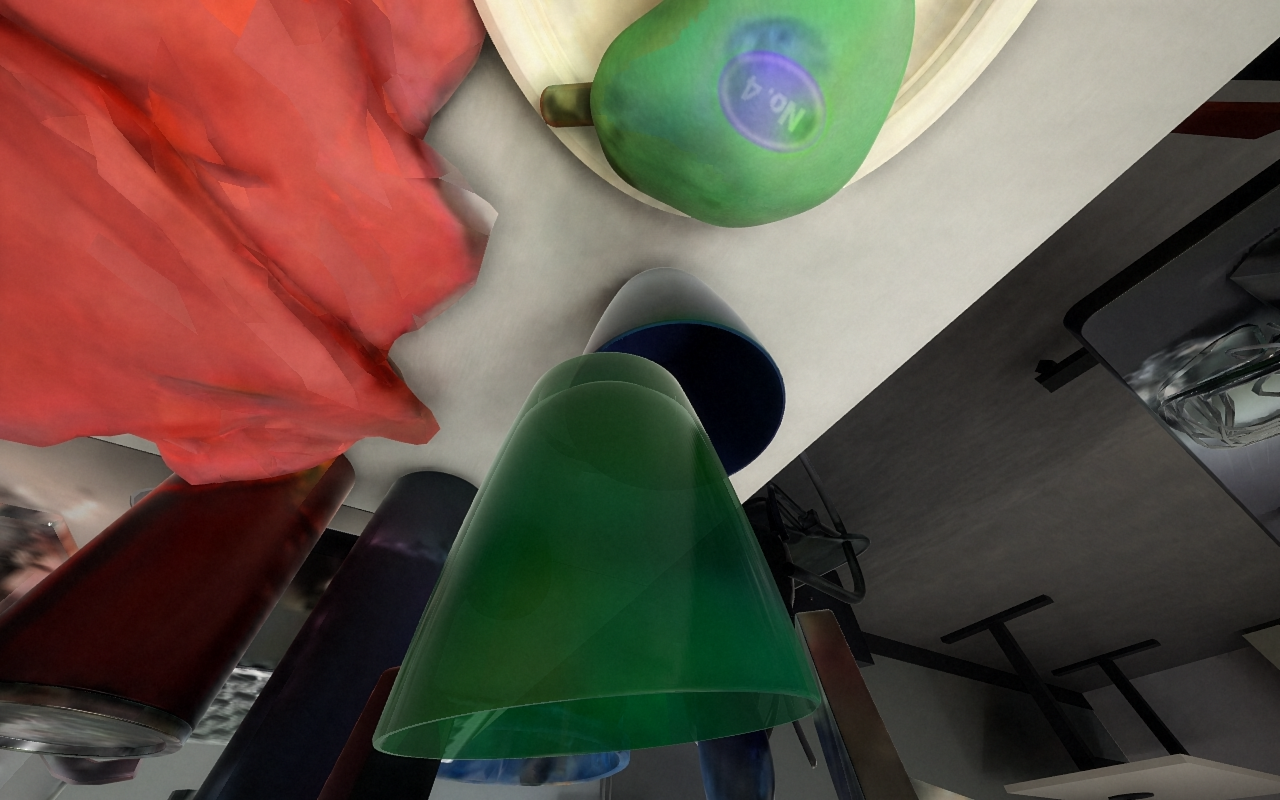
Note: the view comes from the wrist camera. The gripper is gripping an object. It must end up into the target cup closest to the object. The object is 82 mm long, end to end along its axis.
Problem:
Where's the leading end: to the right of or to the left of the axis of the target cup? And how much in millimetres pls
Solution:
left, 22.9 mm

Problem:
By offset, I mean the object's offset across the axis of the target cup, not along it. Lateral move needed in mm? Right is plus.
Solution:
22.9 mm

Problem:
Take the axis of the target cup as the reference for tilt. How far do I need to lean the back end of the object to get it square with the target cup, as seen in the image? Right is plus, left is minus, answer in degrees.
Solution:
-3°

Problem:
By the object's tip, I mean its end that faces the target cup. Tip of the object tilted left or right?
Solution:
Left

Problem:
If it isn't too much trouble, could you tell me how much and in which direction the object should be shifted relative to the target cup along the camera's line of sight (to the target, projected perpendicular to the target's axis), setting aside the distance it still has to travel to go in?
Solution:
11.1 mm away from the camera

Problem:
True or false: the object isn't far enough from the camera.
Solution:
True

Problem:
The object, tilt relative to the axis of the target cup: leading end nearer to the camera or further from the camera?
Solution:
nearer

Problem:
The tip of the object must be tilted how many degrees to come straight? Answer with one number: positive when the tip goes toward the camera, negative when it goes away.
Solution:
-7°
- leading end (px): [607, 411]
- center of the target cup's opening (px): [675, 418]
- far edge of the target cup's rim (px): [673, 486]
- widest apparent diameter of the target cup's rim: 212 px
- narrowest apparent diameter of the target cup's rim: 161 px
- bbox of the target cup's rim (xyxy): [570, 323, 781, 486]
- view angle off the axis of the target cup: 42°
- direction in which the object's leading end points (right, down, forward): [-0.08, -0.71, 0.70]
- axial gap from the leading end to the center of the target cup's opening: 8.0 mm
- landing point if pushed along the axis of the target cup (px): [609, 395]
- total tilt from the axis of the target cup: 8°
